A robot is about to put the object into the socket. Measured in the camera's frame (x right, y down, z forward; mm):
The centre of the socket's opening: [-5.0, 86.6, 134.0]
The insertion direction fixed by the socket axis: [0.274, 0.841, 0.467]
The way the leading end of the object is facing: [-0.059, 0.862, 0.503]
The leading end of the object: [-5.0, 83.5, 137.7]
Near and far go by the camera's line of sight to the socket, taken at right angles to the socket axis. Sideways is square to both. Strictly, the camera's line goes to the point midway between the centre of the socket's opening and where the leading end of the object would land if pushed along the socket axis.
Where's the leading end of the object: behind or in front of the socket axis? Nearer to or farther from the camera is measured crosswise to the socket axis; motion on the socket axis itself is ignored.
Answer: behind
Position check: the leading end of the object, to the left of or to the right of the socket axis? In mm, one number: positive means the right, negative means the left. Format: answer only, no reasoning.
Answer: 2.4
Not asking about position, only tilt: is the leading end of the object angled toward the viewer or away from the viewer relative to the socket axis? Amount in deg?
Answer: away, 11°
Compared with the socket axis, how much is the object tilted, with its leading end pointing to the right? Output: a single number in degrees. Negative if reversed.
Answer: -16
